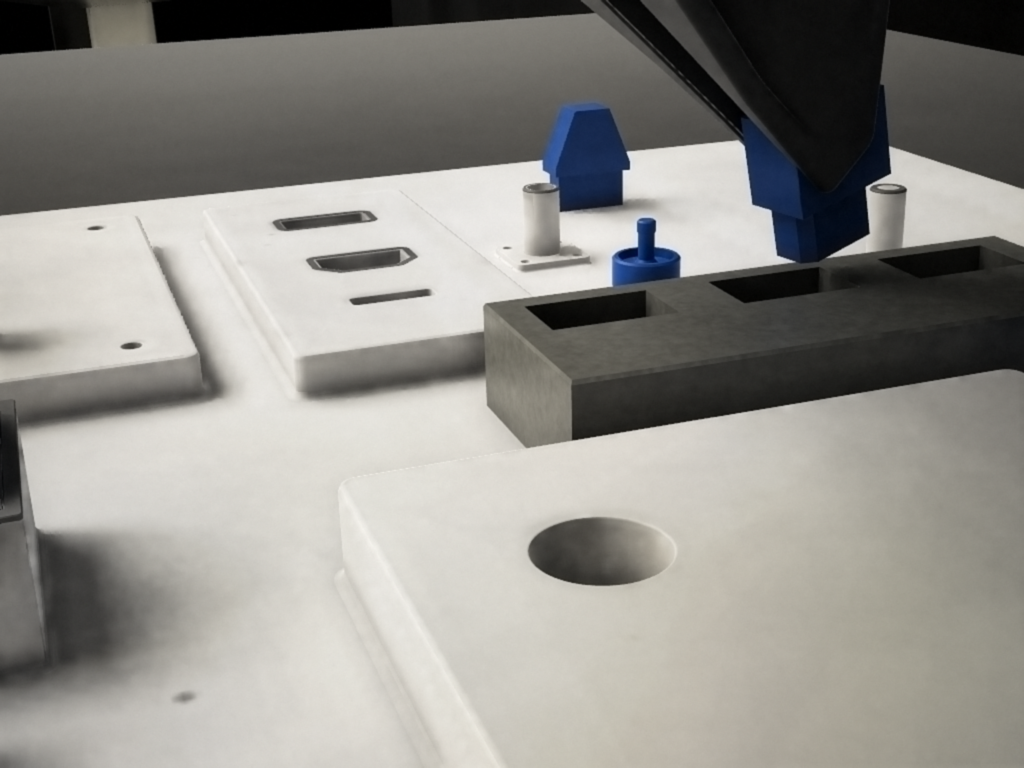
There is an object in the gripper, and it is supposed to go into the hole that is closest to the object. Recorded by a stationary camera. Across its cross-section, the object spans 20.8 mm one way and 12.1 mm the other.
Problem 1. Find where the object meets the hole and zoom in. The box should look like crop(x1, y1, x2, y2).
crop(600, 50, 990, 440)
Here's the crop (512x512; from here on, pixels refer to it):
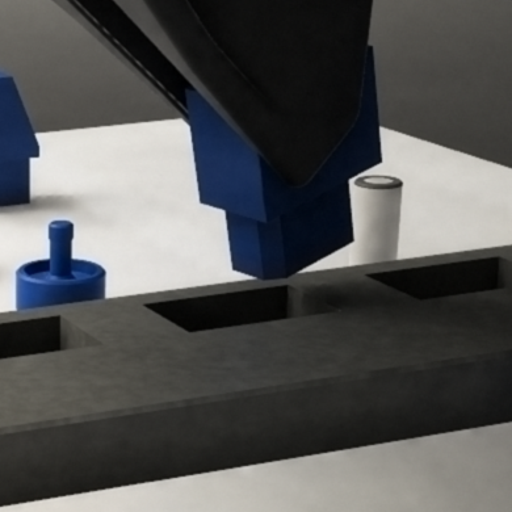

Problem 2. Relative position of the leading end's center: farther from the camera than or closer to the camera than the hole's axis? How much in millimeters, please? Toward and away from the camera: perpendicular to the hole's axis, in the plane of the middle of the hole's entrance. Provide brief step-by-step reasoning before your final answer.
Leading end at (298, 252), hole at (240, 307)
Gap along the axis ≈ 5.7 mm
Pushed straight in, it lands at (296, 293)
Its miss has a component of 15.5 px farther from the camera
Scale that way ≈ 2.2 px/mm
Offset = 15.5 / 2.2 = 7.0 mm
Final answer: 7.0 mm farther

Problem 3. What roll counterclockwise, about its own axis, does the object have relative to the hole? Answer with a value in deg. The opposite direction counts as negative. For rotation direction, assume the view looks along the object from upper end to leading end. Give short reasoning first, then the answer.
Across its leading end, its midline runs from (253, 276) to (342, 228)
Matched to the hole, that would run from (243, 272) to (352, 233)
So it's rolled about 14° counterclockwise
Final answer: +14

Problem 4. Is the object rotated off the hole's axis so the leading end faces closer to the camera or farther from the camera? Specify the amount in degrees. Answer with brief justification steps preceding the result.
If it were straight, the object would be seen about 75° from end-on
It's seen about 64° from end-on
Its upper end leans 75 - 64 = 11° closer to the camera, so its leading end points farther from the camera
Final answer: 11° farther

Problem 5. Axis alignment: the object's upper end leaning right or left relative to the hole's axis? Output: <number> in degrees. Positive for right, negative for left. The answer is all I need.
-8

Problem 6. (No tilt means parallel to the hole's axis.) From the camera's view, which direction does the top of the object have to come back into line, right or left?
Right

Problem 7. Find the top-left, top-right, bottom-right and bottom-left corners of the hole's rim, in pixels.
(141, 304), (288, 284), (342, 311), (189, 332)

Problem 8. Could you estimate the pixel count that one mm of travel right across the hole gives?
7.8
